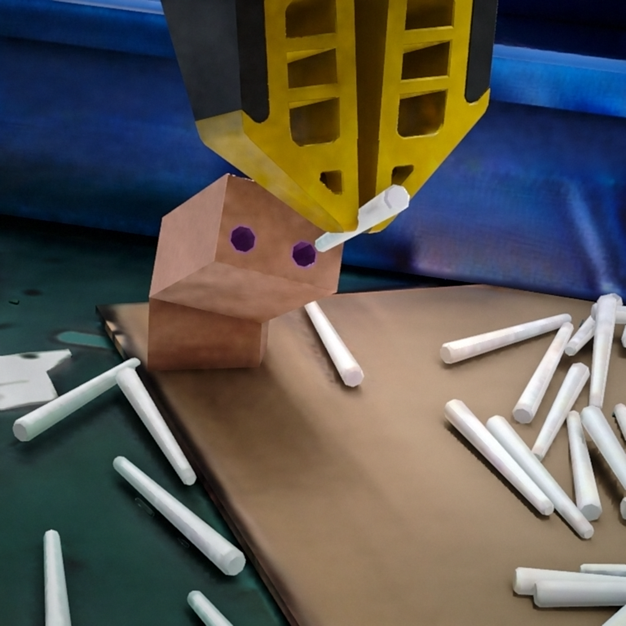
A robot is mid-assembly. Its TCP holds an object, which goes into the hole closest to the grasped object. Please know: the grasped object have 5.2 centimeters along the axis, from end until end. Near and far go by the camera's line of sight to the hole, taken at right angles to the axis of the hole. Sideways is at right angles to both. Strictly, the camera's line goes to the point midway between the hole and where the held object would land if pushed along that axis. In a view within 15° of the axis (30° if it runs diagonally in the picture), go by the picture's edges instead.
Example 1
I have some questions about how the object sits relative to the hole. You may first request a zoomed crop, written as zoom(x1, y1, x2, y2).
zoom(280, 190, 380, 290)
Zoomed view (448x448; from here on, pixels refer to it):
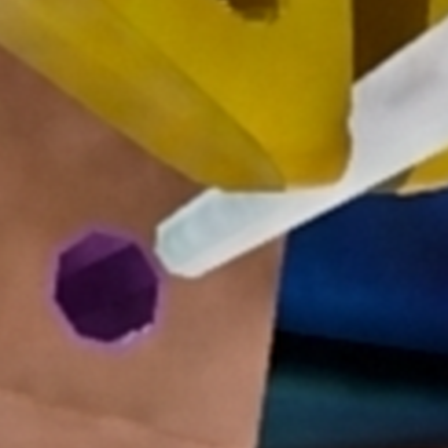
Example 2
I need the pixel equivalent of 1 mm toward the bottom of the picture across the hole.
18.5
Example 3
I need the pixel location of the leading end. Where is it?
(181, 248)
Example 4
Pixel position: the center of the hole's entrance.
(106, 288)
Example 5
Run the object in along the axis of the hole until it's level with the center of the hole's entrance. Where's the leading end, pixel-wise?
(112, 282)
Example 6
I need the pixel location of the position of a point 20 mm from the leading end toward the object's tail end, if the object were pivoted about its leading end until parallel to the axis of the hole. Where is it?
(341, 169)
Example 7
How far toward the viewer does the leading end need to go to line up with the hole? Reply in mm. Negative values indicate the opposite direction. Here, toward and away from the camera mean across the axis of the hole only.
0.5
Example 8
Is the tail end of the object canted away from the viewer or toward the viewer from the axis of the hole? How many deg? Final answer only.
toward, 5°
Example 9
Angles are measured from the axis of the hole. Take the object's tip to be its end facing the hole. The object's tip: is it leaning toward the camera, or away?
away
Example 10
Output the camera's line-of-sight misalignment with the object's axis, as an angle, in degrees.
21°
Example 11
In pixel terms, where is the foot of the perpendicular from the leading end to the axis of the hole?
(176, 255)
